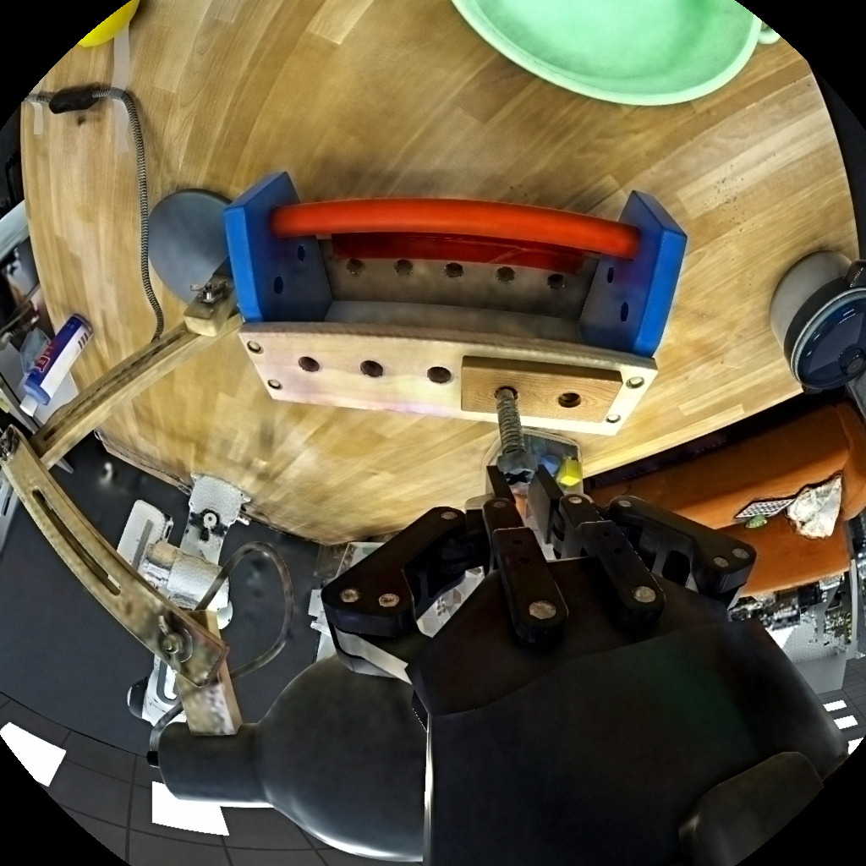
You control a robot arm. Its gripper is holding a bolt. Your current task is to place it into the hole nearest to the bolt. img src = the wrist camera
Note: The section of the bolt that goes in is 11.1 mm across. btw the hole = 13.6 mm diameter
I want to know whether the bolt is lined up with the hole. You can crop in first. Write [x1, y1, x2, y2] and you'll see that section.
[420, 350, 530, 460]
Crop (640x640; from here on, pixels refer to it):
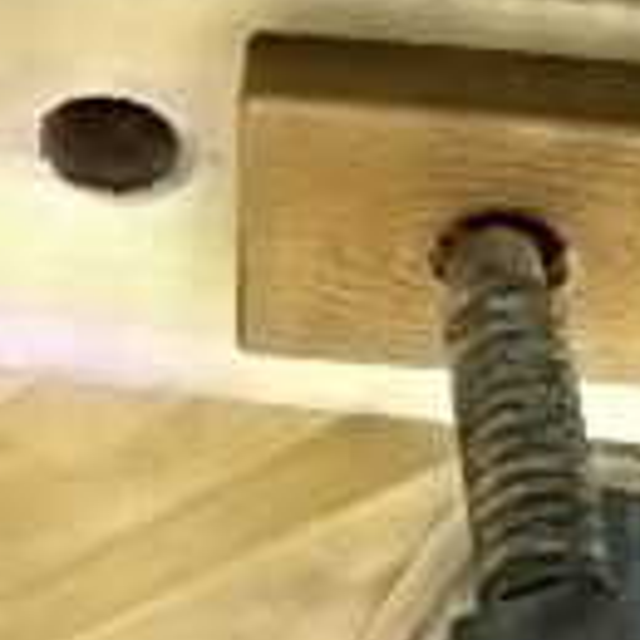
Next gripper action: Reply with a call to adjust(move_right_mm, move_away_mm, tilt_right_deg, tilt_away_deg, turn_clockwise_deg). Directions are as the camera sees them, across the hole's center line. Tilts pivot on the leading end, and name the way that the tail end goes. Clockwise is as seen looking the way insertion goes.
adjust(0.7, 5.3, -8, 2, 0)
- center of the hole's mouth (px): [500, 260]
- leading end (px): [492, 252]
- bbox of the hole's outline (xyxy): [430, 215, 570, 303]
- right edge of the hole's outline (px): [571, 262]
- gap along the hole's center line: 3.3 mm
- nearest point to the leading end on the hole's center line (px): [499, 287]
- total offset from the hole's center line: 5.3 mm
